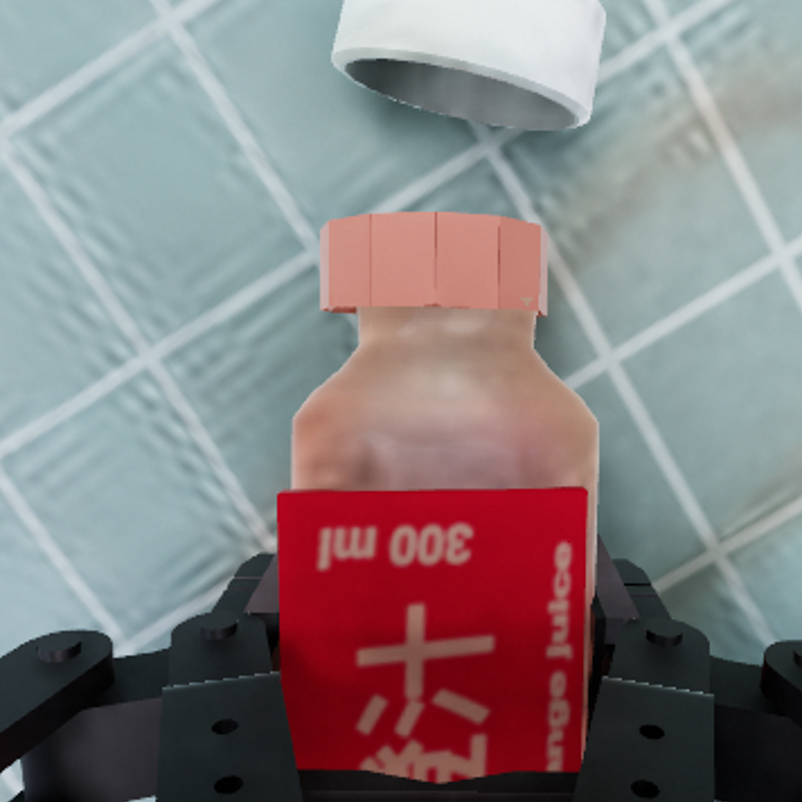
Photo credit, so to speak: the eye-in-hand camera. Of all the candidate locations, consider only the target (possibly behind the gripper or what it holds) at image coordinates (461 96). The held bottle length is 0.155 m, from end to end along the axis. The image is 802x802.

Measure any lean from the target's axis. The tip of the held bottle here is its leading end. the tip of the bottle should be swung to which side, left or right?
right
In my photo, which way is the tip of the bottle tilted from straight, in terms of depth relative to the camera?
Away from the camera
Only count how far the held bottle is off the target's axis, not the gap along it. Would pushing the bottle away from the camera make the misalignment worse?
No
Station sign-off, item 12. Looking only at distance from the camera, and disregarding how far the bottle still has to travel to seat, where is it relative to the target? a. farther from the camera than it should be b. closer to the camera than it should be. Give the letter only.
b
